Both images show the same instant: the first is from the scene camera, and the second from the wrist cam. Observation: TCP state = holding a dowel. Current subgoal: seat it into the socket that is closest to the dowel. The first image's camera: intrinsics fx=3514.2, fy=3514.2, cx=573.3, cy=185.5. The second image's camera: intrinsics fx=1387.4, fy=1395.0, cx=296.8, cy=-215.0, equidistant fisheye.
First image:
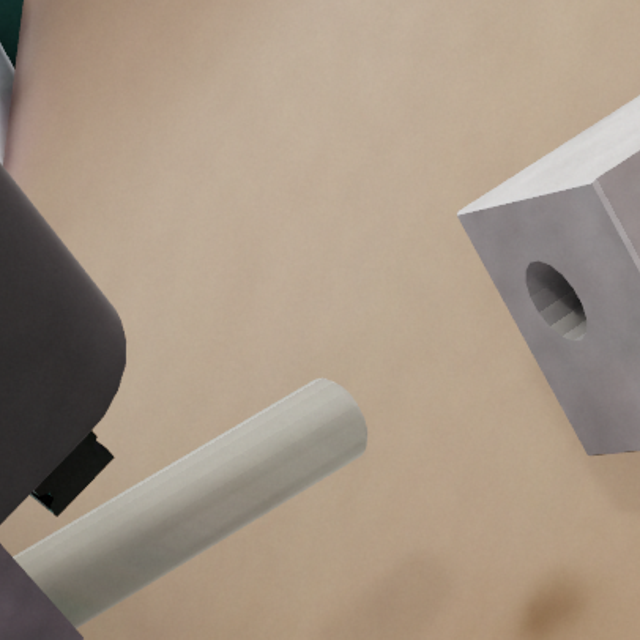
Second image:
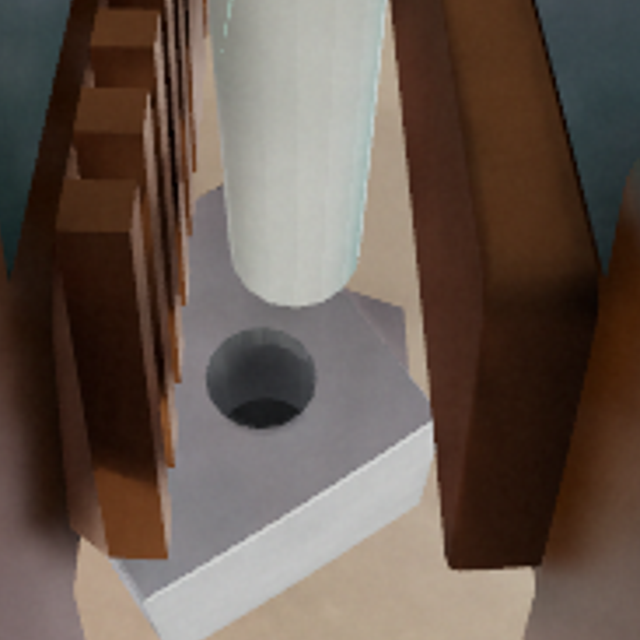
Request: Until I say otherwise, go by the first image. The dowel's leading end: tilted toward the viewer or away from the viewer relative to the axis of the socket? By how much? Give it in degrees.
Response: away, 2°

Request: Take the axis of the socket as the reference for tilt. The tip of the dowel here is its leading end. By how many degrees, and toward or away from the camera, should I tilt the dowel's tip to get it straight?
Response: 2 degrees, toward the camera.

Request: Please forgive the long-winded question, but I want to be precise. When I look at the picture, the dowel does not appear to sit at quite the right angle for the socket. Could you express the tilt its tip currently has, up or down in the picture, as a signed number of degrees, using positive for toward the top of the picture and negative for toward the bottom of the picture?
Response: -2°

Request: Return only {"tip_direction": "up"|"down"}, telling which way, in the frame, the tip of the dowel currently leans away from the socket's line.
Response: {"tip_direction": "down"}

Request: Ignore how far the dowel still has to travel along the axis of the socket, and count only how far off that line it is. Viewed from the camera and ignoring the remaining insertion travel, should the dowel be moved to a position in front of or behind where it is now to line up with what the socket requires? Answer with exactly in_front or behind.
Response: in_front

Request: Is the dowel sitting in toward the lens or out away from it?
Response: out
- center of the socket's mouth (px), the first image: [556, 301]
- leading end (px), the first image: [345, 413]
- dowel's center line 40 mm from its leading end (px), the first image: [69, 577]
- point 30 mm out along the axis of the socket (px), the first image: [368, 426]
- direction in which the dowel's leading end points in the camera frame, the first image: [0.75, -0.43, 0.50]
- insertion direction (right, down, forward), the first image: [0.74, -0.48, 0.48]
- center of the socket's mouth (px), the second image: [261, 377]
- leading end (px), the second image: [295, 251]
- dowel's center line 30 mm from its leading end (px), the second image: [296, 69]
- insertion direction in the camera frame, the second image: [0.00, 0.71, 0.71]
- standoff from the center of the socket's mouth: 30.7 mm
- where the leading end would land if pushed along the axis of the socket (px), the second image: [296, 381]
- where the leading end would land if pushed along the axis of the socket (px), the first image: [536, 286]

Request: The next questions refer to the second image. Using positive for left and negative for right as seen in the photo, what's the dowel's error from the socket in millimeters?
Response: -3.5 mm
